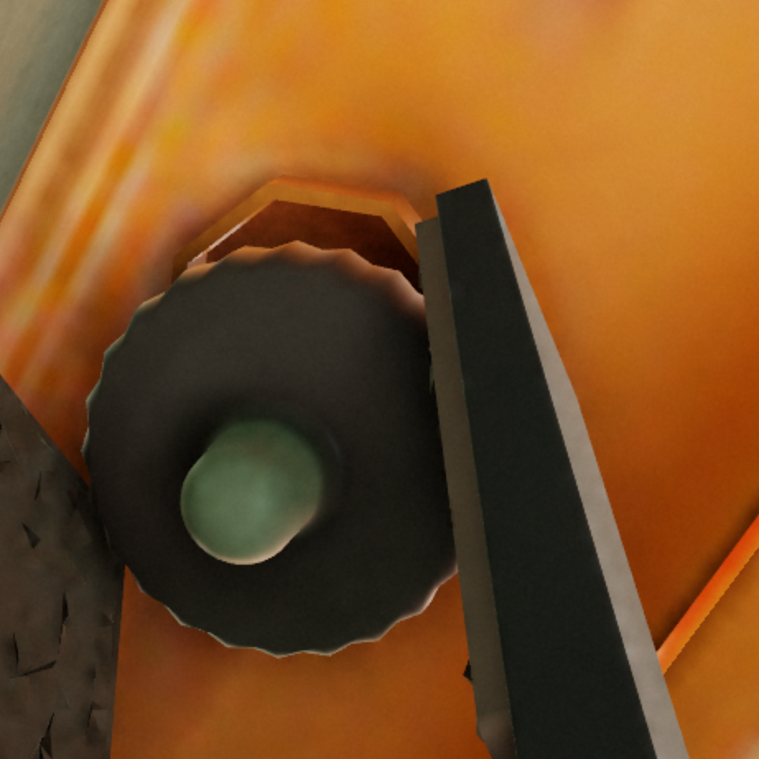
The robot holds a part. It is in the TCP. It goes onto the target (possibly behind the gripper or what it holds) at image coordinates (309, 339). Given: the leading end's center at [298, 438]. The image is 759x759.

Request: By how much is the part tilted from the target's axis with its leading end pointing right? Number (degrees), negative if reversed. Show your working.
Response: Leading end at [298, 438]
20 mm back along its center line: [245, 499]
If it were straight, that would be at [239, 512]
The difference has a component of 5.3 px right
At about 12.57 px/mm, that's 5.3 / 12.57 = 0.4 mm
Its rear end leans asin(0.4 / 20) = 1° that way, so its leading end points left
Answer: -1

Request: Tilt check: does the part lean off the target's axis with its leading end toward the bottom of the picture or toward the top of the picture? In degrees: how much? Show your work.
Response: Leading end at [298, 438]
20 mm back along its center line: [245, 499]
If it were straight, that would be at [239, 512]
The difference has a component of 13.6 px toward the top of the picture
At about 12.28 px/mm, that's 13.6 / 12.28 = 1.1 mm
Its rear end leans asin(1.1 / 20) = 3° that way, so its leading end points toward the bottom of the picture
Answer: down, 3 deg

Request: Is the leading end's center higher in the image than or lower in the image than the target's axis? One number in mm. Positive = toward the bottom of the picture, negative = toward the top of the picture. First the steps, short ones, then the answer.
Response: Leading end at [298, 438], target at [309, 339]
Gap along the axis ≈ 9.6 mm
Pushed straight on, it lands at [321, 410]
Its miss has a component of 69.8 px toward the bottom of the picture
Scale that way ≈ 10.13 px/mm
Offset = 69.8 / 10.13 = 6.9 mm
Answer: 6.9

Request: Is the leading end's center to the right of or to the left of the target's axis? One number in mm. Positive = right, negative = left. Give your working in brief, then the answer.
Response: Leading end at [298, 438], target at [309, 339]
Gap along the axis ≈ 9.6 mm
Pushed straight on, it lands at [321, 410]
Its miss has a component of 12.5 px right
Scale that way ≈ 10.23 px/mm
Offset = 12.5 / 10.23 = 1.2 mm
Answer: 1.2

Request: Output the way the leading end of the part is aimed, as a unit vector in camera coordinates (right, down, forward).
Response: [0.21, -0.19, 0.96]

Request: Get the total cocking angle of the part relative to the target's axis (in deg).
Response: 3 deg
